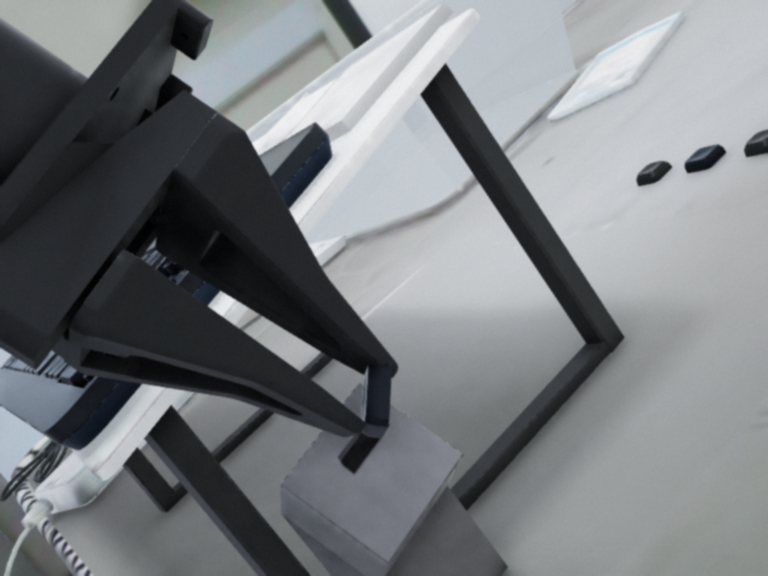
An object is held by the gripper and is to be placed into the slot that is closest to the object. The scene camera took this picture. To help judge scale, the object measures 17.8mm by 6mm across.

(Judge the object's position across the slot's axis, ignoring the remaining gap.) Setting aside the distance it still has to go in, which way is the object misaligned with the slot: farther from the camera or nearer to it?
Farther
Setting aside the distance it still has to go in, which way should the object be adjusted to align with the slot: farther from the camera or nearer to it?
Nearer
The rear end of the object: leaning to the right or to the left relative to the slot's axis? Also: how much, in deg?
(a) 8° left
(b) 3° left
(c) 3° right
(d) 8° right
c
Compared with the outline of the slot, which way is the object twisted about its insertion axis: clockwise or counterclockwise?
It's twisted counterclockwise.
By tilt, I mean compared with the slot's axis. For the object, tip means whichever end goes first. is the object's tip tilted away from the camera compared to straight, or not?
yes
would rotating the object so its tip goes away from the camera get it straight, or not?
no
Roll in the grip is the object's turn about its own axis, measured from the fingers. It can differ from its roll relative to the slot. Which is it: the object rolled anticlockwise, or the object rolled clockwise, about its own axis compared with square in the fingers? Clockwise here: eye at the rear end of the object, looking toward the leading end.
Anticlockwise
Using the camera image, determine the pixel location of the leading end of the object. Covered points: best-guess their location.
(371, 407)
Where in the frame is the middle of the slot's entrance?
(363, 442)
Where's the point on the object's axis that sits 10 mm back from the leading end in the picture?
(375, 398)
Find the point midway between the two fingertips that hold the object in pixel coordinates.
(374, 403)
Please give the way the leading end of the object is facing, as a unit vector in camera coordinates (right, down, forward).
[-0.11, 0.34, 0.93]
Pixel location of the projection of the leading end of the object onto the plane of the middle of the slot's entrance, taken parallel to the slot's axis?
(365, 437)
